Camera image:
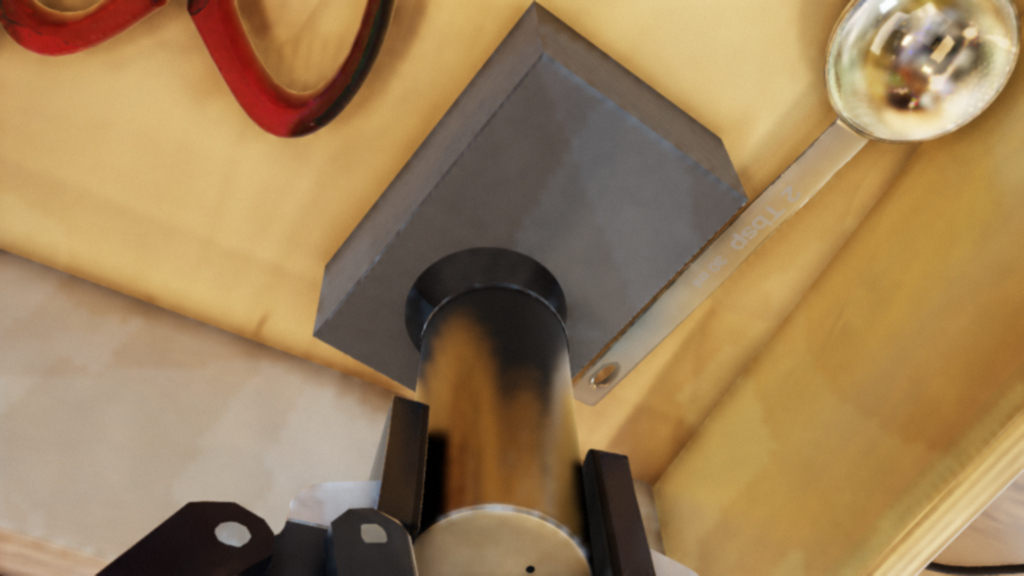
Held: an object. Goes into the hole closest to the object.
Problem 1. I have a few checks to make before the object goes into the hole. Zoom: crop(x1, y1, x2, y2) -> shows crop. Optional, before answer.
crop(210, 76, 710, 576)
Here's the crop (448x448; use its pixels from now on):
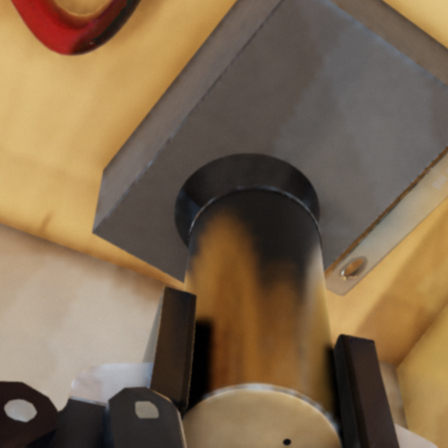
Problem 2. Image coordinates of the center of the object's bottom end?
(254, 244)
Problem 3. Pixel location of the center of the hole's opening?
(247, 215)
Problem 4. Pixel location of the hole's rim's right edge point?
(320, 211)
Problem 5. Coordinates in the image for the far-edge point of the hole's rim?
(250, 272)
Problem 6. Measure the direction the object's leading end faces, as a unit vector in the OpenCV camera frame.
[-0.02, -0.43, 0.90]
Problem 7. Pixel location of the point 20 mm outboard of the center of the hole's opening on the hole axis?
(249, 261)
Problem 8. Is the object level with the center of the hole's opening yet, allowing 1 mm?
no
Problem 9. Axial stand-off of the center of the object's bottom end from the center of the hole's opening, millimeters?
17.1 mm
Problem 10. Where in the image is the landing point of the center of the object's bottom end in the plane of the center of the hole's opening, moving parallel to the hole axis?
(253, 205)
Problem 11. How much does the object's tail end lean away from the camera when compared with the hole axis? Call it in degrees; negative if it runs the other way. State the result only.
-8
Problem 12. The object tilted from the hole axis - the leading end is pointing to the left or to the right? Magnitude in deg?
right, 1 deg
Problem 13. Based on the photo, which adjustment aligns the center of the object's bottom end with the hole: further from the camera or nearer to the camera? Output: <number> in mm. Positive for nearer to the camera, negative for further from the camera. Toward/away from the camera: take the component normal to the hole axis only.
-3.0
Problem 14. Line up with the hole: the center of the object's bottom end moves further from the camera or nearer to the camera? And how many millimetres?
further, 3.0 mm
